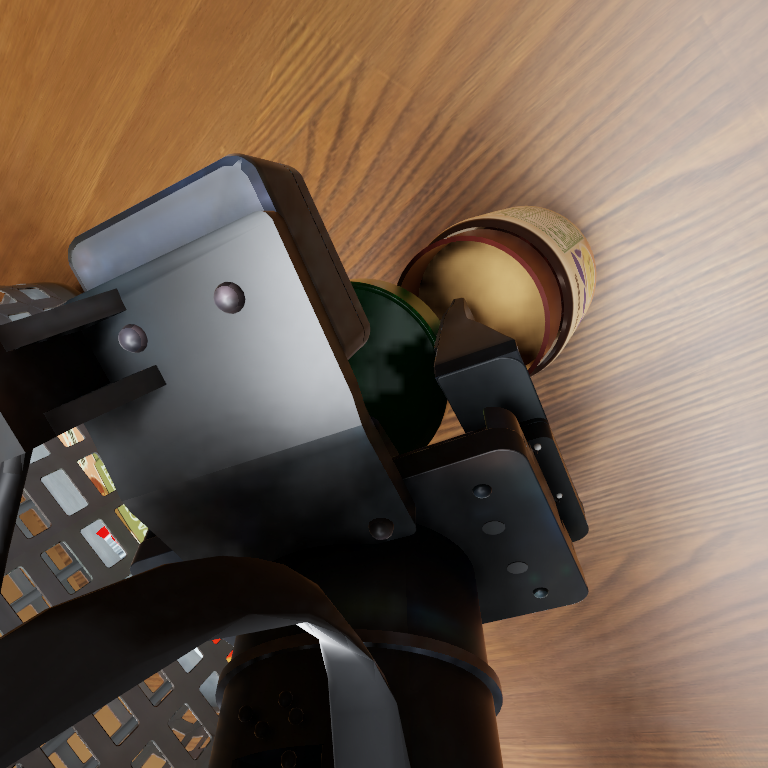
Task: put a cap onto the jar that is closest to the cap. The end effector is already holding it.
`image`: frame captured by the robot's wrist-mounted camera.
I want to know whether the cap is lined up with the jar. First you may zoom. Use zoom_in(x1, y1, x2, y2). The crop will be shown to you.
zoom_in(210, 60, 620, 470)
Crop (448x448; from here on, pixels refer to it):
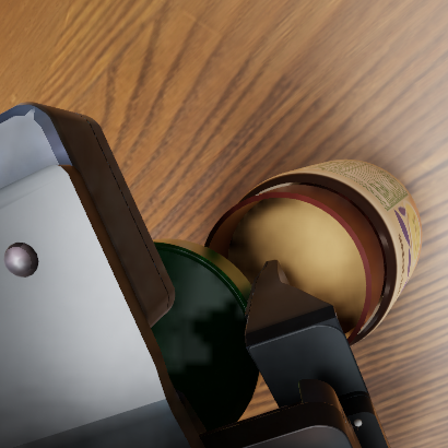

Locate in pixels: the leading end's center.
(167, 341)

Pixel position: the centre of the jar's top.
(279, 284)

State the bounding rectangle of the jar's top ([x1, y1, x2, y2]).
[199, 192, 371, 368]

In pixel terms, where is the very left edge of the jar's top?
(199, 272)

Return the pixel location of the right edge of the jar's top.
(371, 297)

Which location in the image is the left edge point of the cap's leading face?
(73, 327)

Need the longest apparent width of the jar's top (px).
182 px

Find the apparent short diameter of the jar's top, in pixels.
166 px

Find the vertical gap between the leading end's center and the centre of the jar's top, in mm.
24.7 mm

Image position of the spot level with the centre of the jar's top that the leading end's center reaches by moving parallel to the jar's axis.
(202, 318)

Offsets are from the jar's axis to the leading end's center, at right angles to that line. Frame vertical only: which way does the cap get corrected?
Toward the top

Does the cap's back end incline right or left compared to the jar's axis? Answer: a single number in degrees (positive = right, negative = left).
15

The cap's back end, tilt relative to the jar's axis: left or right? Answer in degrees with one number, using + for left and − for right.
-15

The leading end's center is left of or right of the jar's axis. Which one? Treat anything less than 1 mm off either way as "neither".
left

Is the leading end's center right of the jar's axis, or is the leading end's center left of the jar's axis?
left

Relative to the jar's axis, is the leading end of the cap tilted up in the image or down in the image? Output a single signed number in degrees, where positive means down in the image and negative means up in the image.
11

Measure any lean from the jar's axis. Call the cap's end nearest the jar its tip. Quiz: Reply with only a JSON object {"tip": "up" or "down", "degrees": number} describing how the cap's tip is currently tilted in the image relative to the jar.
{"tip": "down", "degrees": 11}

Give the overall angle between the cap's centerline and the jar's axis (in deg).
19°
